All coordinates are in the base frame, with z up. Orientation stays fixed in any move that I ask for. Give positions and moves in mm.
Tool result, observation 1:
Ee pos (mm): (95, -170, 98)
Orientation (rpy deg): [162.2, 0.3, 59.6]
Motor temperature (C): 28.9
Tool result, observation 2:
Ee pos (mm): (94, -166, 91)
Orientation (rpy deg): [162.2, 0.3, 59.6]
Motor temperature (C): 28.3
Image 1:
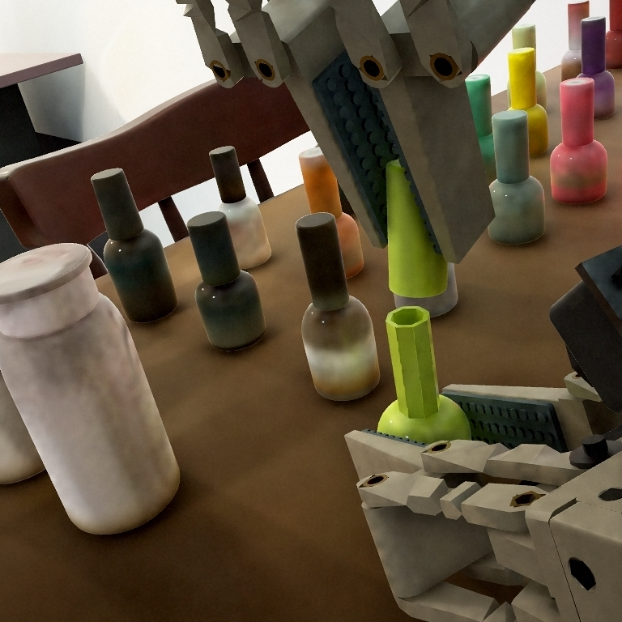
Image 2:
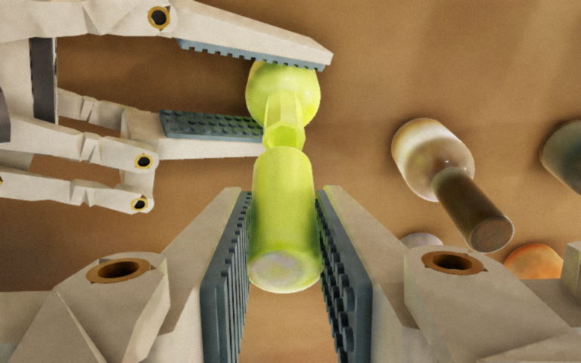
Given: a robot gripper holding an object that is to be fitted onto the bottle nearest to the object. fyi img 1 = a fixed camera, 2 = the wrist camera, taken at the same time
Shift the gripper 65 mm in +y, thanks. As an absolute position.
(94, -101, 91)

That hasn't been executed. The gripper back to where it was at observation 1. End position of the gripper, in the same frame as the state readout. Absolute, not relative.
(95, -170, 98)
